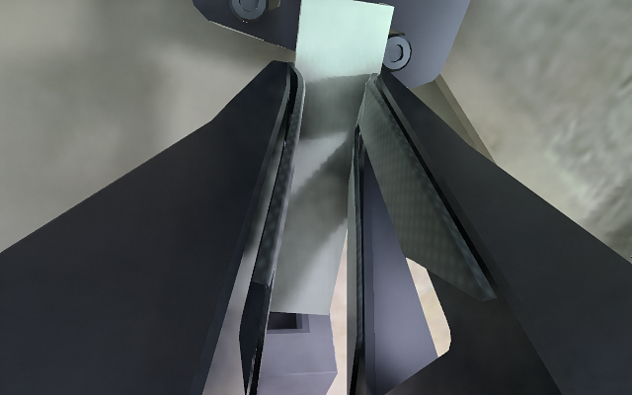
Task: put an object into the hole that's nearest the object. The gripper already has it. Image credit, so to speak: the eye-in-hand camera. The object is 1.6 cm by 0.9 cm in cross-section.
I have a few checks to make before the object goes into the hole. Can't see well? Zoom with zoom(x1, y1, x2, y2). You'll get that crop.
zoom(130, 75, 450, 395)
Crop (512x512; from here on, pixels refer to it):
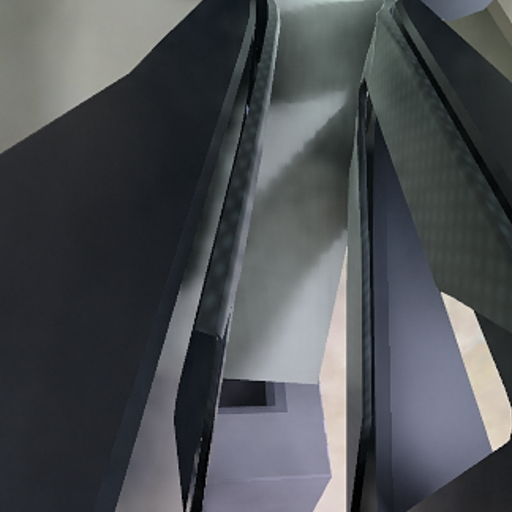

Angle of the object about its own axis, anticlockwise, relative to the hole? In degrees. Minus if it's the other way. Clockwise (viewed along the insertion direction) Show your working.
Across its leading end, its midline runs from [222, 358] to [315, 364]
Matched to the hole, that would run from [222, 361] to [315, 361]
So it's rolled about 5° clockwise
So: -5

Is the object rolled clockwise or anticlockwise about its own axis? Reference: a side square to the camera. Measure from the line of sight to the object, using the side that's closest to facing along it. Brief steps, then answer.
Across its leading end, its midline runs from [222, 358] to [315, 364]
Square to the camera, that would run from [223, 354] to [315, 368]
So it's rolled about 7° anticlockwise
So: Anticlockwise

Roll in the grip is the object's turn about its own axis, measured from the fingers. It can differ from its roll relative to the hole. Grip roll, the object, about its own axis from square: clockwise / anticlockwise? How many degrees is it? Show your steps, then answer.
Across its leading end, its midline runs from [222, 358] to [315, 364]
Square in the fingers, that would run from [222, 357] to [315, 365]
So it's rolled about 2° anticlockwise
So: Anticlockwise, 2°

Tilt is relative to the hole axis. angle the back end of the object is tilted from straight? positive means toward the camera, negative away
-18°

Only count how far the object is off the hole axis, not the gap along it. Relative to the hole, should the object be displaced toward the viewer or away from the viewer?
Away from the viewer

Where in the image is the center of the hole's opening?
[227, 379]

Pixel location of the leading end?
[269, 361]

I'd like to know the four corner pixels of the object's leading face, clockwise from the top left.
[224, 340], [313, 346], [317, 384], [221, 378]

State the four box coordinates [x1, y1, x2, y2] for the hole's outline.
[178, 351, 275, 408]

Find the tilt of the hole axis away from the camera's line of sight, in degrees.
26°

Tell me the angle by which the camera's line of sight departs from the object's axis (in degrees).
46°

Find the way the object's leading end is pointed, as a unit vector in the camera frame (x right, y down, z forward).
[-0.14, 0.86, 0.48]

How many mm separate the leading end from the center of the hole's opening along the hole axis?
19.2 mm

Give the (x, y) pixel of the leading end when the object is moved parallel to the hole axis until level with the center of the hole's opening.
[258, 409]

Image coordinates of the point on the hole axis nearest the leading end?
[234, 329]
